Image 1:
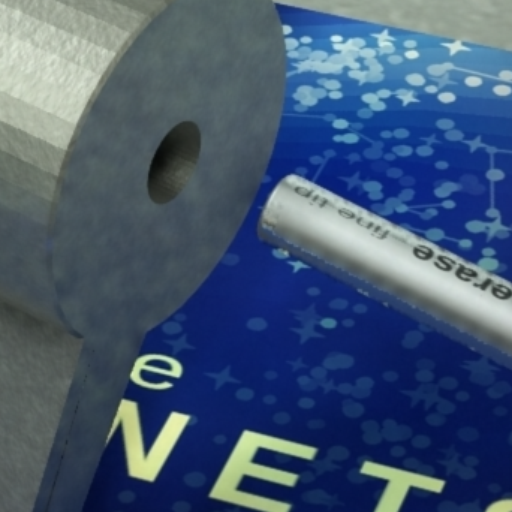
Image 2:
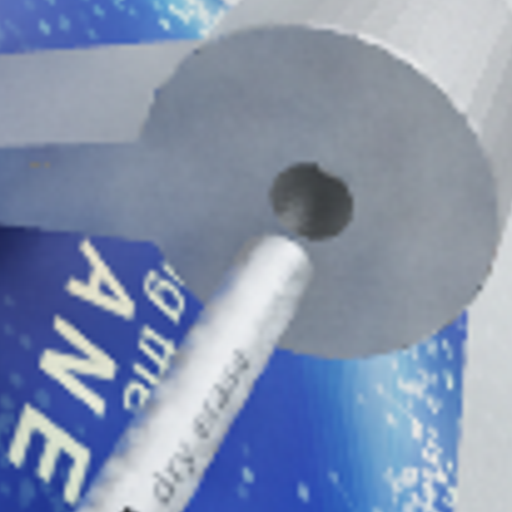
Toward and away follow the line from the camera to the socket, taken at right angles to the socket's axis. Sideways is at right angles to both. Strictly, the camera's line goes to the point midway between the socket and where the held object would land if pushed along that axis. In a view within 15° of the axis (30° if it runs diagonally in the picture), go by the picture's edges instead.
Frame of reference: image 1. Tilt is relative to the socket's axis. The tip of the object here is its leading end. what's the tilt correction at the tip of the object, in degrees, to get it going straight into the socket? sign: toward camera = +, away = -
-8°
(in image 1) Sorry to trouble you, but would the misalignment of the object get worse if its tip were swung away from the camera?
No
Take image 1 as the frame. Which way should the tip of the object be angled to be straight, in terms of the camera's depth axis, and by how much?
Away from the camera, 8°
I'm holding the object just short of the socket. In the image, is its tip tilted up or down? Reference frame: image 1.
Up
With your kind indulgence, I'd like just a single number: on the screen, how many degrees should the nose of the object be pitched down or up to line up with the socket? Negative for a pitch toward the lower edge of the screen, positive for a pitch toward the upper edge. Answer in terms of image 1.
-2°
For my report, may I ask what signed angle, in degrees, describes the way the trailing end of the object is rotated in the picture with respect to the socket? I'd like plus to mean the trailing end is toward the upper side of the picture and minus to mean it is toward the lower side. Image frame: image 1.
-2°
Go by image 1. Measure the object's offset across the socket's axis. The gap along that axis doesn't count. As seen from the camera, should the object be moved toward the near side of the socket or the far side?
near
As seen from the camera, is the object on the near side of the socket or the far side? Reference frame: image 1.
far
